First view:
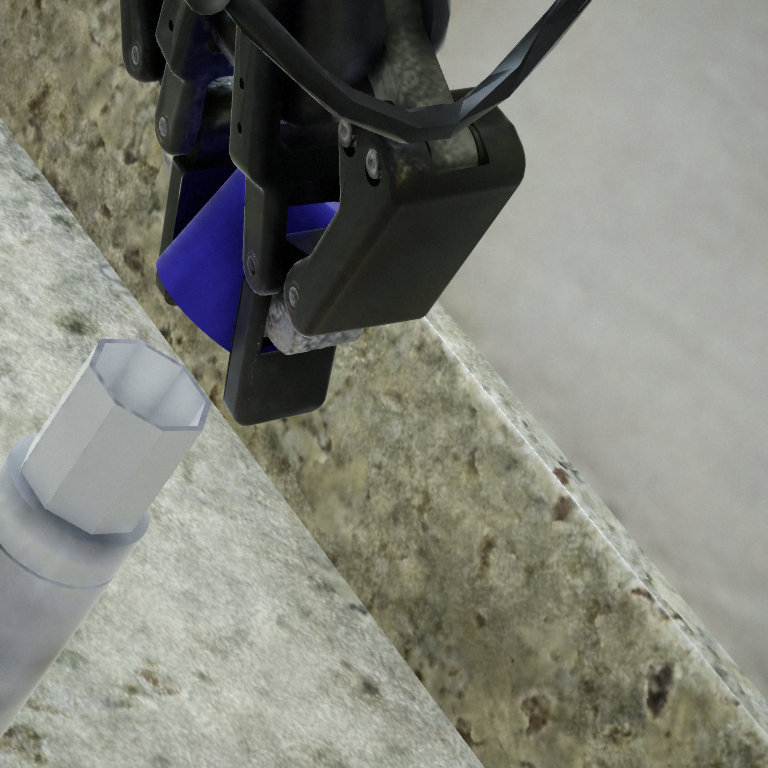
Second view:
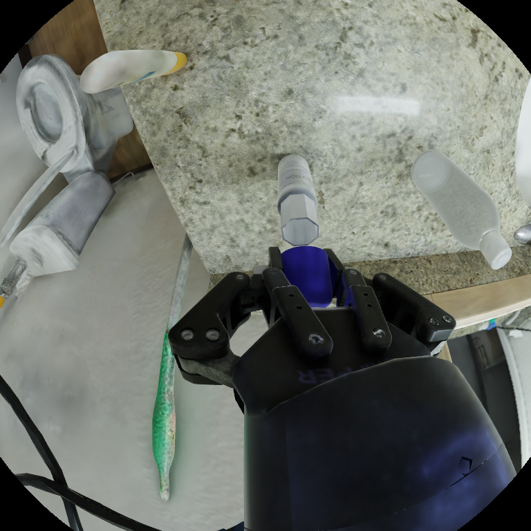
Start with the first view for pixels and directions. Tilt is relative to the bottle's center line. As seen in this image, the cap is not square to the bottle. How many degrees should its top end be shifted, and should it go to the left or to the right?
7 degrees, to the left
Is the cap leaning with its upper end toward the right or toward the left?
Its upper end is leaning toward the right.
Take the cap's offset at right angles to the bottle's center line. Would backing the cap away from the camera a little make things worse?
Yes
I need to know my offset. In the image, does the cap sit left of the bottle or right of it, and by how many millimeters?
Right of it, 4 mm
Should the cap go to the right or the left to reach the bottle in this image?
The left
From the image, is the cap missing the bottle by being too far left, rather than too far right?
No
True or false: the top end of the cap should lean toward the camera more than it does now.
True
